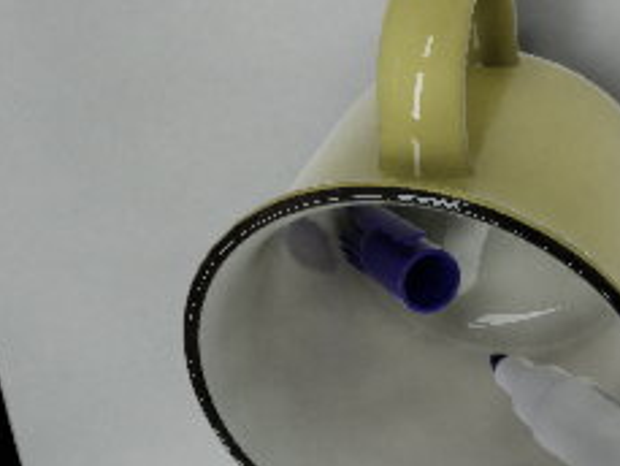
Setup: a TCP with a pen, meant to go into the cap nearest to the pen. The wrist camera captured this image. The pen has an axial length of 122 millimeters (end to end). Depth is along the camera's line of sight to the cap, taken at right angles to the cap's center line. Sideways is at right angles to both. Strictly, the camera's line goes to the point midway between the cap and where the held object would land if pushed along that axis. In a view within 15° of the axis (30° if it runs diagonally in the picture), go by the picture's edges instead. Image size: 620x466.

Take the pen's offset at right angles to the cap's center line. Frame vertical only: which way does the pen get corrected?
Toward the top
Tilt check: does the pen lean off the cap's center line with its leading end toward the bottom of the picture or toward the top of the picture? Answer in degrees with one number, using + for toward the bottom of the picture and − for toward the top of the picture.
-1.3
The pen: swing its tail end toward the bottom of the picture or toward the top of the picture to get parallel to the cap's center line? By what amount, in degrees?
Up, 1.3°
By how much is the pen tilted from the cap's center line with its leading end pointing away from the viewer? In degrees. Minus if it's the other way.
1.4
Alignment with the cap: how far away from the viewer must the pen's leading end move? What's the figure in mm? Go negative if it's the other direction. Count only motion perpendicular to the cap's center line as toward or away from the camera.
-6
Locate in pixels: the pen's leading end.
(492, 357)
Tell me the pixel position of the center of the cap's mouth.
(430, 281)
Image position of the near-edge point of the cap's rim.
(410, 267)
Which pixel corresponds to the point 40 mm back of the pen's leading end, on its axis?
(601, 439)
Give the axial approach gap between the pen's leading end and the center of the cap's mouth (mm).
27 mm
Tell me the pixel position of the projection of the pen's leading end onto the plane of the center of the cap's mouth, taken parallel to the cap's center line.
(435, 315)
